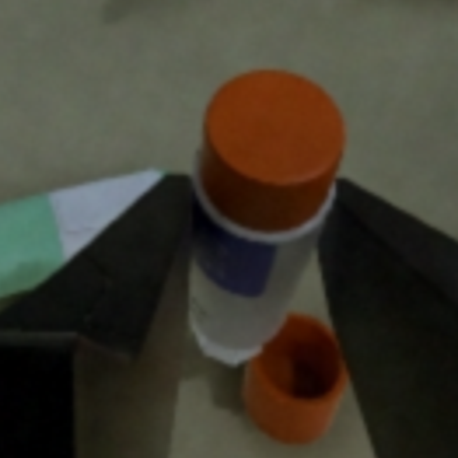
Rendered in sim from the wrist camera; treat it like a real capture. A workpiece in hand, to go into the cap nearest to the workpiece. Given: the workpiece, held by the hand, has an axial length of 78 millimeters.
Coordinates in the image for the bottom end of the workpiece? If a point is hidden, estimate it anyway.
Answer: (230, 324)

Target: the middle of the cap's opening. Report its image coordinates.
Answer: (299, 357)

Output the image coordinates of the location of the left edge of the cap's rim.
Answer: (257, 344)

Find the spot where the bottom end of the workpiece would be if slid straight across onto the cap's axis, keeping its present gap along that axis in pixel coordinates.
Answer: (303, 342)

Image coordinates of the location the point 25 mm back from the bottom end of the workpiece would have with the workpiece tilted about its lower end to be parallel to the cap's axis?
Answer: (240, 253)

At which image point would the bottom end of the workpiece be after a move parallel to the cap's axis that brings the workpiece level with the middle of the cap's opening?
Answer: (228, 338)

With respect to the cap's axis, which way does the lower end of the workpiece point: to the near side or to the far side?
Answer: Far side

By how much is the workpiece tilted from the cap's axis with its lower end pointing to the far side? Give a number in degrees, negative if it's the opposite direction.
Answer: 13

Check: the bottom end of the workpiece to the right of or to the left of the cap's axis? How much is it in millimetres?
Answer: 15.8 mm left

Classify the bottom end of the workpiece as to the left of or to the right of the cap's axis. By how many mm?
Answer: 15.8 mm left

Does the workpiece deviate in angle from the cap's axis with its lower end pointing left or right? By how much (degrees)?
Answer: 3° left

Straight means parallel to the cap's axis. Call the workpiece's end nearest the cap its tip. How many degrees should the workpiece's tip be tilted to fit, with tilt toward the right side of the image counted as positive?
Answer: 3°
